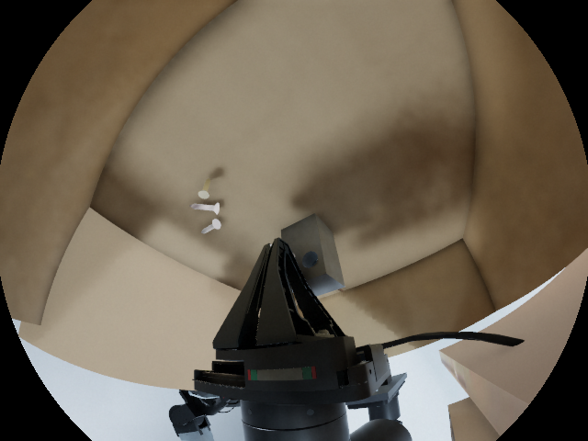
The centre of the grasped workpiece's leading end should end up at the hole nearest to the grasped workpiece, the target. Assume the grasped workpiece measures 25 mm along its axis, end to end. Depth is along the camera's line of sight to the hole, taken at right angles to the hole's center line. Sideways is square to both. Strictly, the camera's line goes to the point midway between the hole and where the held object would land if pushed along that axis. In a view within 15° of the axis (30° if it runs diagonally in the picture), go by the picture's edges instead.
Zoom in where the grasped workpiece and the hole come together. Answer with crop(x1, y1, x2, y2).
crop(250, 210, 350, 310)
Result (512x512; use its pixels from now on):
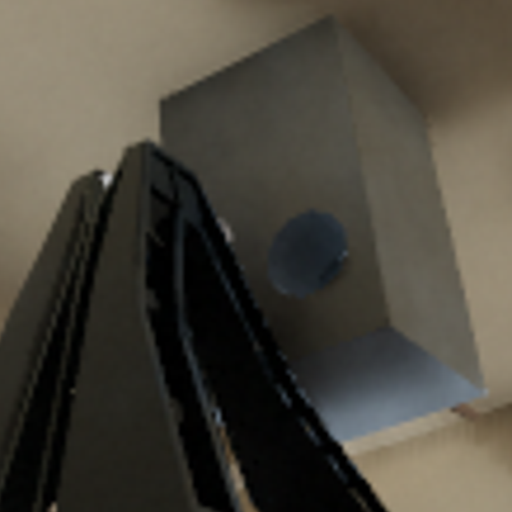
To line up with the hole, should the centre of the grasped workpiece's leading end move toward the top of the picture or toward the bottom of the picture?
Up
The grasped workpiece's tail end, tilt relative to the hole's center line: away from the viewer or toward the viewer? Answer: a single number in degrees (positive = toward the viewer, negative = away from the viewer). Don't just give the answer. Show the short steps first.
If it were straight, the grasped workpiece would be seen about 43° from end-on
It's seen about 41° from end-on
Its tail end leans 43 - 41 = 2° toward the viewer, so its leading end points away from the viewer
Final answer: 2
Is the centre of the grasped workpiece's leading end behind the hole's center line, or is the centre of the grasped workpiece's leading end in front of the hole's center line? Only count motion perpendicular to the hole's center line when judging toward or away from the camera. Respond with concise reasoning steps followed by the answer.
Leading end at [206, 246], hole at [305, 252]
Gap along the axis ≈ 5.4 mm
Pushed straight in, it lands at [225, 259]
Its miss has a component of 61.3 px away from the viewer
Scale that way ≈ 5.04 px/mm
Offset = 61.3 / 5.04 = 12.2 mm
Final answer: Behind
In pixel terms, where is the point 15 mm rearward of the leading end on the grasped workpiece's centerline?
[148, 207]
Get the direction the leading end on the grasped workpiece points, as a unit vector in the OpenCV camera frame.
[0.53, 0.50, 0.69]
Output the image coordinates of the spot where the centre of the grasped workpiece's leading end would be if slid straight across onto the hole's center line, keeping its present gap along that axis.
[287, 238]
